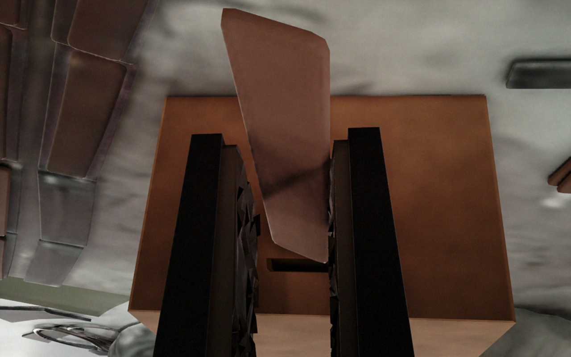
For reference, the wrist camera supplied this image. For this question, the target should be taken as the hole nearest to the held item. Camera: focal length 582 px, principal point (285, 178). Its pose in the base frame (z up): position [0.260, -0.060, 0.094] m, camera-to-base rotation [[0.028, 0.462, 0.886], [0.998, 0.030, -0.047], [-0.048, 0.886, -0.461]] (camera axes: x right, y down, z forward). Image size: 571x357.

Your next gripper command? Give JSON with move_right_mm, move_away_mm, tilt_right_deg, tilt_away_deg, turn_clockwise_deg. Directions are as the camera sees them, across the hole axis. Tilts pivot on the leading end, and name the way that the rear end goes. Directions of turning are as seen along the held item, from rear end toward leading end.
{"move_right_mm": 0.1, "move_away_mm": 0.5, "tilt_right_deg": 0, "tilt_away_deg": 0, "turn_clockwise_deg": -22}

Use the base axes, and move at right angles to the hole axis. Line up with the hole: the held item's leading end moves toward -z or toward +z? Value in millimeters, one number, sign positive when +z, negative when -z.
-0.5

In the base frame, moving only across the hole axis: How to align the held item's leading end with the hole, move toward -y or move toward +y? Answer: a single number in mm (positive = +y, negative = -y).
0.0

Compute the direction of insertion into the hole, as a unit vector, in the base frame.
[1.00, 0.05, 0.00]

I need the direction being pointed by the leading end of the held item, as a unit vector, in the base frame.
[1.00, 0.04, 0.00]

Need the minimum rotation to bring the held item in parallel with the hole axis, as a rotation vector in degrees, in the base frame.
[0, 0, 1]

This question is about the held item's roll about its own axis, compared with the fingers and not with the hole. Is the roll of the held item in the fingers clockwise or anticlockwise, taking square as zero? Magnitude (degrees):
Clockwise, 24°
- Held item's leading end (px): (300, 253)
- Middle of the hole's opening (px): (302, 265)
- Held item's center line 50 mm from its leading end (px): (281, 111)
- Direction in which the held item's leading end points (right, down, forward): [0.07, 0.46, 0.88]
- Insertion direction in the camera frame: [0.08, 0.46, 0.88]
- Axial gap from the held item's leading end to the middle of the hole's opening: 8.9 mm
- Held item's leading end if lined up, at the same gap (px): (300, 250)
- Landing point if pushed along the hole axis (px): (302, 267)
